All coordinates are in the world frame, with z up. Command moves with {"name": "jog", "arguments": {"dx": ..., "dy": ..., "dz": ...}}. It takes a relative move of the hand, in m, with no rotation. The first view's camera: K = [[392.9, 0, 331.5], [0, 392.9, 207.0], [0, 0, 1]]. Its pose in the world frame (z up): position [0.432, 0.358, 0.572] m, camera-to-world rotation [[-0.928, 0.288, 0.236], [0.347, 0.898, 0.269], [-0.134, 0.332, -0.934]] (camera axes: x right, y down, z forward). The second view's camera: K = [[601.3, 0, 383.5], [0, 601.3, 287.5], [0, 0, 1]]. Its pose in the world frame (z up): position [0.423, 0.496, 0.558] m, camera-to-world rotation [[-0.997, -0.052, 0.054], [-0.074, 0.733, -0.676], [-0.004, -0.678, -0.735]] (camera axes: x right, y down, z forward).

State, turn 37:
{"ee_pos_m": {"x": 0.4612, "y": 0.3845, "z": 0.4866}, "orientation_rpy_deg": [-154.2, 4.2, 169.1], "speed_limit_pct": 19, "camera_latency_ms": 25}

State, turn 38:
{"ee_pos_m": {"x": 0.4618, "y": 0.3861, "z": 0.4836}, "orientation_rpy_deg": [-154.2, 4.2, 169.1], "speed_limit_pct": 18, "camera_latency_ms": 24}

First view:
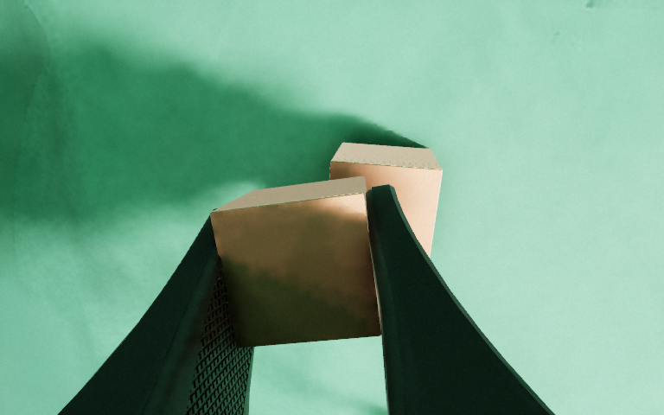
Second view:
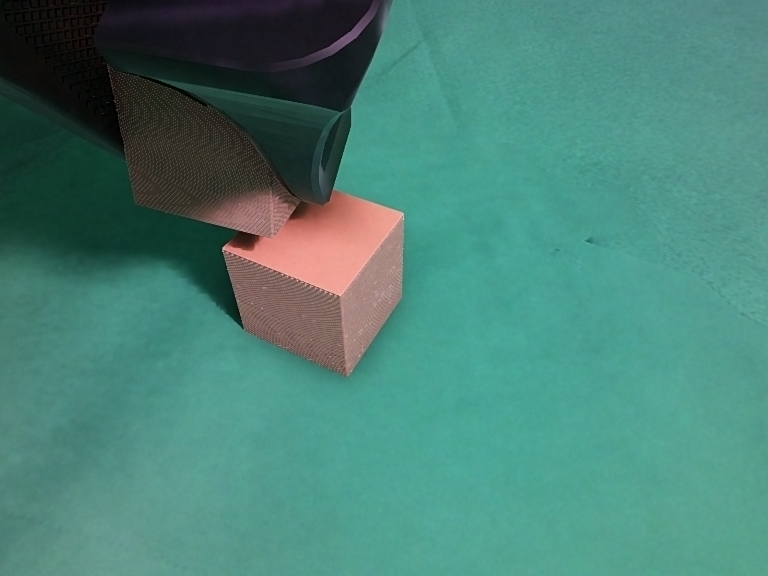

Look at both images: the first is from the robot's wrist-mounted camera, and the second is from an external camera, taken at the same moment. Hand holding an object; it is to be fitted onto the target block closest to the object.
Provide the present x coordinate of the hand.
0.4618

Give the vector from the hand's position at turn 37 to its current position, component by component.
{"x": 0.0006, "y": 0.0016, "z": -0.0030}

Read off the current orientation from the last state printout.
[-154.2, 4.2, 169.1]

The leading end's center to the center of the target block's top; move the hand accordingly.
{"name": "jog", "arguments": {"dx": -0.0175, "dy": 0.0028, "dz": -0.0090}}
